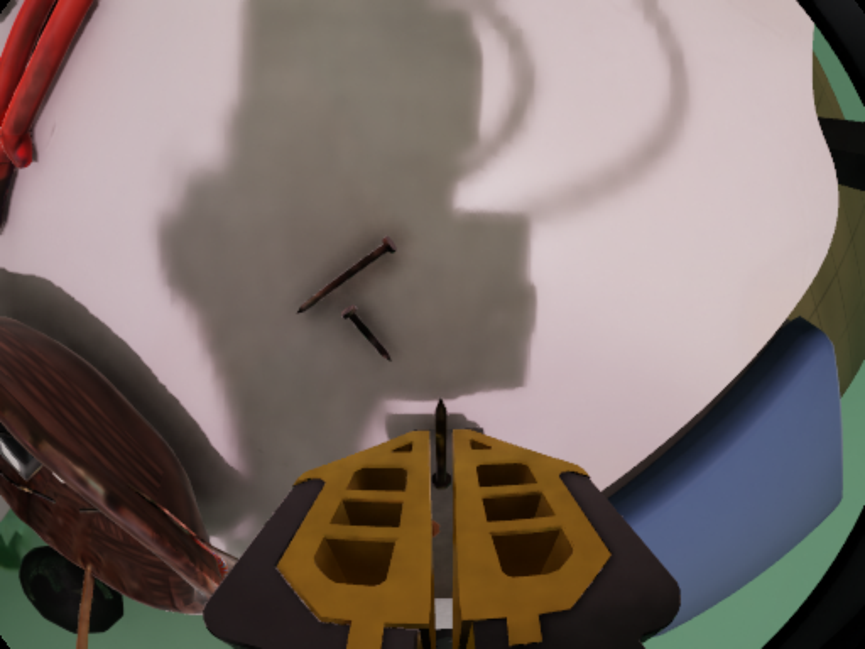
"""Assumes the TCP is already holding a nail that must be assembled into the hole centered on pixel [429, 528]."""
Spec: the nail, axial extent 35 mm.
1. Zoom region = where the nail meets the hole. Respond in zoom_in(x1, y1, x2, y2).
zoom_in(380, 430, 550, 600)
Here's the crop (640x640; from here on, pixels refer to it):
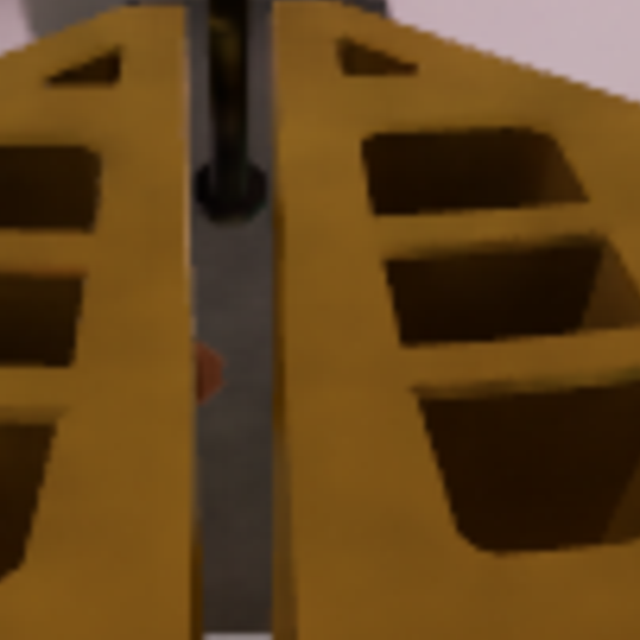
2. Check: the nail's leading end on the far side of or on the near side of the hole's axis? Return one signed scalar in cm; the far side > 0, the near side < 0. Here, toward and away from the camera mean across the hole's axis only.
0.3
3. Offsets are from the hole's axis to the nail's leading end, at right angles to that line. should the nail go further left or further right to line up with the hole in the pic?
further left
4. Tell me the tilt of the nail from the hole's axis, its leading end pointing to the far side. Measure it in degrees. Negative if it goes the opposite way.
7
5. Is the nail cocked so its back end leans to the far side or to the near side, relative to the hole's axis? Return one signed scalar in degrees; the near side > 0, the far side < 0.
7
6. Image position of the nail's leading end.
(229, 195)
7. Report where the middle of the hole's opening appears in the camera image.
(183, 372)
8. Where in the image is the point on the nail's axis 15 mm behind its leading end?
(228, 82)
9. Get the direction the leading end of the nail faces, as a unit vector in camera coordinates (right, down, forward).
[0.02, 0.84, 0.54]
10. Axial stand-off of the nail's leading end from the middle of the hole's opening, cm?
2.1 cm
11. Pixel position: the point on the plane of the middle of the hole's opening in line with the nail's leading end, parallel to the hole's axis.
(231, 339)
